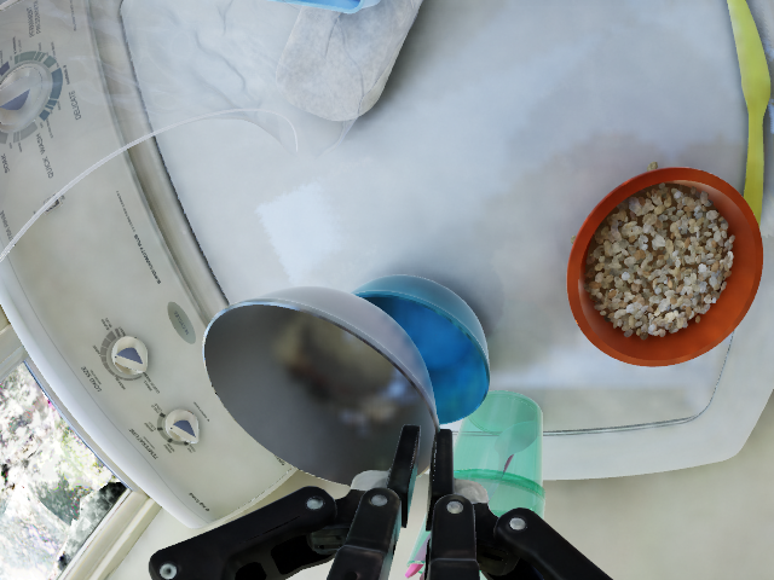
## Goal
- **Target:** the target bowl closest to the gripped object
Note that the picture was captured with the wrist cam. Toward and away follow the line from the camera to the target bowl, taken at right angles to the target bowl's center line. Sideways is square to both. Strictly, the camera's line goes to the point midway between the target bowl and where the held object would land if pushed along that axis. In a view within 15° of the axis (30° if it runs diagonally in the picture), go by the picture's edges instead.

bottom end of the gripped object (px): (347, 350)
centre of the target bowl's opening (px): (399, 369)
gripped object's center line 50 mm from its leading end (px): (306, 413)
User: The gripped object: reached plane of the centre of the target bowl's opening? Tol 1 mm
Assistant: no
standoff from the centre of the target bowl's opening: 17.3 mm
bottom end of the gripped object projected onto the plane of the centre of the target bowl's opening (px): (359, 331)
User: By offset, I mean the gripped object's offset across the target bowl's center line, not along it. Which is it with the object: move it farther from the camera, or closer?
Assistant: Move it farther from the camera, 12.4 mm.
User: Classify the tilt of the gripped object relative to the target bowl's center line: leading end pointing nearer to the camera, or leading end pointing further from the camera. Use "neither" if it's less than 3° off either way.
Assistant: further
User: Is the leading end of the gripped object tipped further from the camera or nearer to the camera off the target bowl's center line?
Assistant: further
